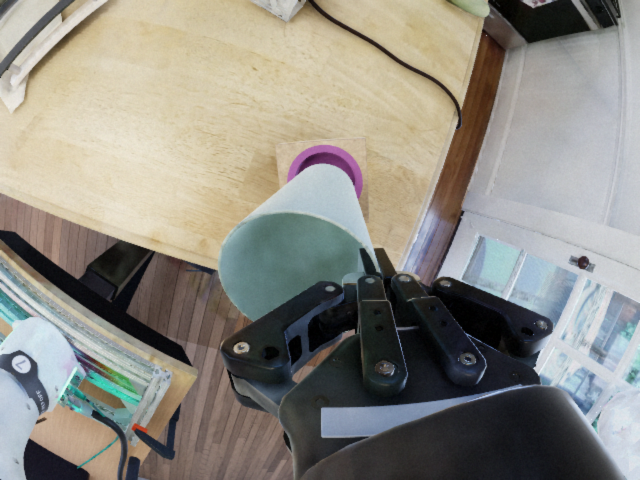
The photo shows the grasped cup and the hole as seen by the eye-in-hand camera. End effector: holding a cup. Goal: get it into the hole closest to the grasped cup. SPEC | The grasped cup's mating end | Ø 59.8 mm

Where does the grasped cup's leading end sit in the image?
(323, 192)
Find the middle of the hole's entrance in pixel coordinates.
(324, 182)
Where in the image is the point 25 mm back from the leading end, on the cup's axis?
(320, 203)
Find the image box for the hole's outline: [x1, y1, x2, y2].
[294, 152, 355, 211]
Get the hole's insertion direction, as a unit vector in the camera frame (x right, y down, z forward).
[0.12, -0.38, 0.92]
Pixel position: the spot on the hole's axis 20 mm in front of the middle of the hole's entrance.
(322, 186)
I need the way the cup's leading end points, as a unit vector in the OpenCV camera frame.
[0.13, -0.53, 0.84]
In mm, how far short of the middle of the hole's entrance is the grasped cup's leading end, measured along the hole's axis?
Can't tell exactly from nearly end-on: about 33 to 64 mm. A look from the side would settle it.
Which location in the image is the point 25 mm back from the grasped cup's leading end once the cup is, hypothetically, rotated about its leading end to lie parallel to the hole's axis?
(320, 199)
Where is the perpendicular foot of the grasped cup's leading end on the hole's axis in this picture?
(319, 191)
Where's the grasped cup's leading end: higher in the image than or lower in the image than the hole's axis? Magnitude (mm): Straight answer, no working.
lower, 0.8 mm
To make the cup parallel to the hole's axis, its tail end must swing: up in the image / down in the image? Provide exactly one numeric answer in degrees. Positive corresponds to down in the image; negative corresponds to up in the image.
-9
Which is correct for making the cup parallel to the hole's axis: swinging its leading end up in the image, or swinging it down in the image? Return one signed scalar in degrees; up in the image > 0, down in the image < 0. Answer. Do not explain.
-9
